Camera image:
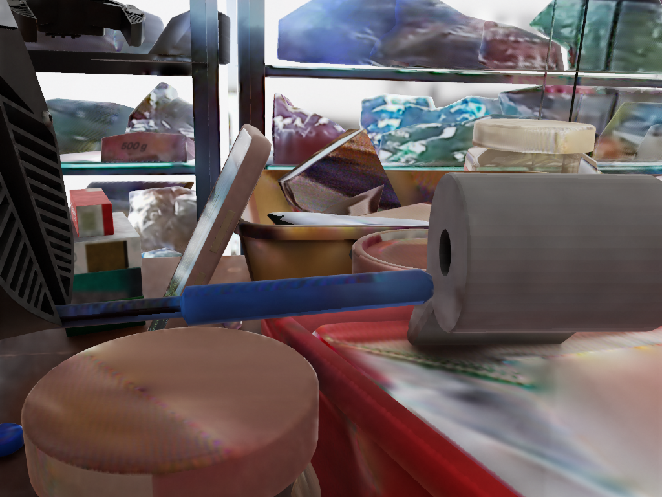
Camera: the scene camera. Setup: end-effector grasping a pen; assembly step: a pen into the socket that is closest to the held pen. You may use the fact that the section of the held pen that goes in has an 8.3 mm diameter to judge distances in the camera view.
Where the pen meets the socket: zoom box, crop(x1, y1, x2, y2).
crop(290, 210, 520, 440)
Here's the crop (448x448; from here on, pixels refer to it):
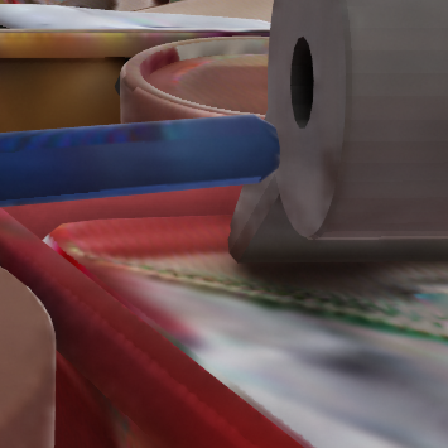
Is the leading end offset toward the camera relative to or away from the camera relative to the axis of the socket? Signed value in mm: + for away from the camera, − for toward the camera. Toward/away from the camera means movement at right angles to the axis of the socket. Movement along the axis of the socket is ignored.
-5.0
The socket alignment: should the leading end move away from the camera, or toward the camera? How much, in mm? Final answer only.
Away, 5.0 mm
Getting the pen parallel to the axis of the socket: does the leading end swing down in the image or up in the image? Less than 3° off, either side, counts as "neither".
Down
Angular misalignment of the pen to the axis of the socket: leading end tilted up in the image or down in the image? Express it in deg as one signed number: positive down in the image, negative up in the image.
-5
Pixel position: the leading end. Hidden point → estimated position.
[274, 146]
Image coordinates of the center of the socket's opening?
[301, 82]
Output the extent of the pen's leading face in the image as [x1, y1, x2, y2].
[267, 116, 282, 176]
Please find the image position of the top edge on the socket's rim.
[301, 36]
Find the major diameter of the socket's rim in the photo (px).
91 px
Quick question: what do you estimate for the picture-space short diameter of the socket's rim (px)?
23 px
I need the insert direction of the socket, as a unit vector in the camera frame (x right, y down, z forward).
[1.00, 0.00, 0.07]
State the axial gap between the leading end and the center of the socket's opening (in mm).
4.4 mm
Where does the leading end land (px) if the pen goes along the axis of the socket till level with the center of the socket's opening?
[313, 146]
